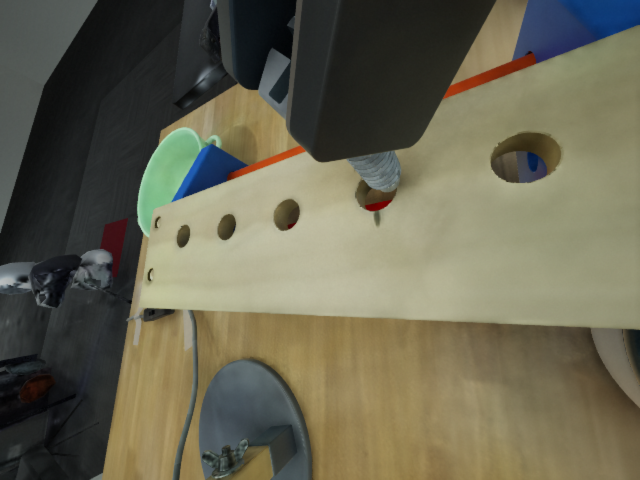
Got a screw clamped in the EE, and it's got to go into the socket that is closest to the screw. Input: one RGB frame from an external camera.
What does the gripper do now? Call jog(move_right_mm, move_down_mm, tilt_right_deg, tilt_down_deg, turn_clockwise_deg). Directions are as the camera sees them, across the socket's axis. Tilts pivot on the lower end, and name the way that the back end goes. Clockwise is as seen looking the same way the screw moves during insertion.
jog(-5.3, 1.3, 0, -2, 0)
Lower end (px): [388, 182]
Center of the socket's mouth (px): [375, 191]
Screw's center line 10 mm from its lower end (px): [381, 170]
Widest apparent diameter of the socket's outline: 42 px
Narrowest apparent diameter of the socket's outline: 36 px
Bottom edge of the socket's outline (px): [376, 210]
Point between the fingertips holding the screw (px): [317, 107]
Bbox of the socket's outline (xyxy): [356, 172, 395, 210]
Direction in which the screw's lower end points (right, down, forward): [0.49, 0.14, 0.86]
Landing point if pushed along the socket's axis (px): [390, 184]
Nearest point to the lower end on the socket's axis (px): [373, 189]
